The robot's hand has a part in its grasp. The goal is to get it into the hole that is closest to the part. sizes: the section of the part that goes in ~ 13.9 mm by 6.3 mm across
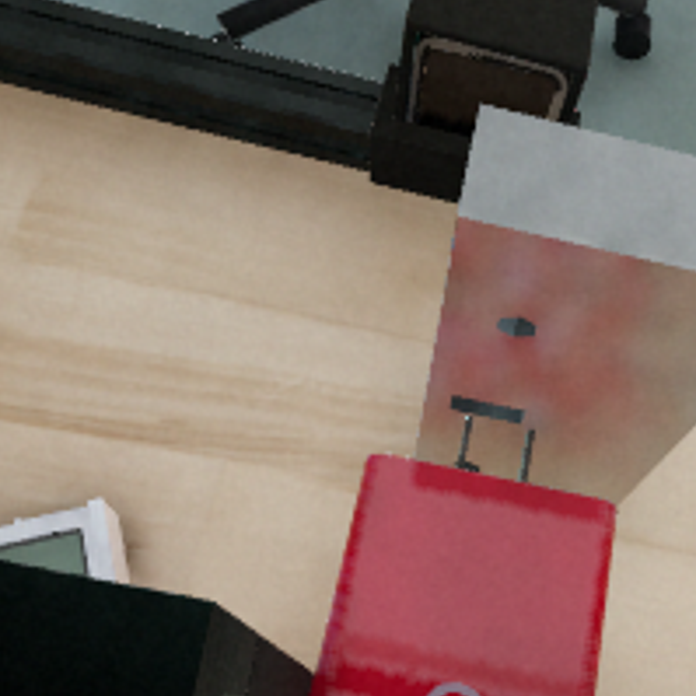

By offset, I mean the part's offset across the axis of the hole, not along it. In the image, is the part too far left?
No
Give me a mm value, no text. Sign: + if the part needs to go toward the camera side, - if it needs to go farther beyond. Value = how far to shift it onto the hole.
6.1
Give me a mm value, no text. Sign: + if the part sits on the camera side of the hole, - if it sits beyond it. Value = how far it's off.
-6.1
